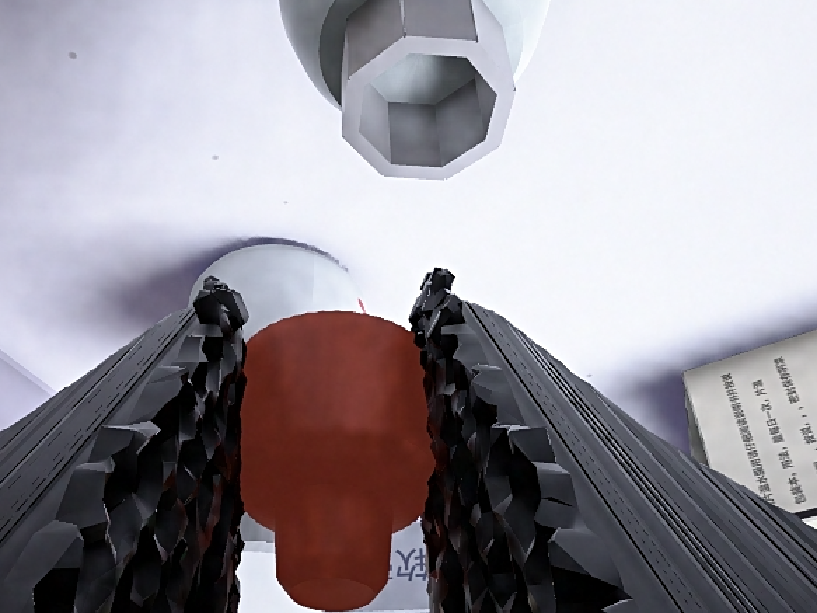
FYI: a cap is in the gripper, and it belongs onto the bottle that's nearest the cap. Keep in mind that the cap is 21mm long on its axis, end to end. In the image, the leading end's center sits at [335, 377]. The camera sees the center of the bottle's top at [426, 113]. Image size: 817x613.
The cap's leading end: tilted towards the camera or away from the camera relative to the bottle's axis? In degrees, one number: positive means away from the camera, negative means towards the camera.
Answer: -0.9
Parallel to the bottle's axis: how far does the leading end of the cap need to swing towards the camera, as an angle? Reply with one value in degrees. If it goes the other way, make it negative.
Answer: -0.9
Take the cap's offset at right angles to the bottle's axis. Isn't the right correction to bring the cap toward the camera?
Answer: Yes
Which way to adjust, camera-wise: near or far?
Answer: Near.
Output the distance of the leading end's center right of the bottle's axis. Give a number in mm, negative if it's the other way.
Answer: -8
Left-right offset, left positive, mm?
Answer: 8 mm
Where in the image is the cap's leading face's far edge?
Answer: [340, 433]
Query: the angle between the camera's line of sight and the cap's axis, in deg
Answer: 53.3
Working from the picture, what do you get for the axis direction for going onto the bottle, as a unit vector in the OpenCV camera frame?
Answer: [0.03, -0.78, 0.62]
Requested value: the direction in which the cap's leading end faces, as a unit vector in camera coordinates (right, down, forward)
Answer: [0.02, -0.79, 0.61]
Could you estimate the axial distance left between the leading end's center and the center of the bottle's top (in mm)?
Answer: 11
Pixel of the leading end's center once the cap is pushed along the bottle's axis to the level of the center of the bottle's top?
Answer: [337, 287]
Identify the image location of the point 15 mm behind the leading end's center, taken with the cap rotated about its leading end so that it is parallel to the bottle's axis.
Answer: [332, 523]
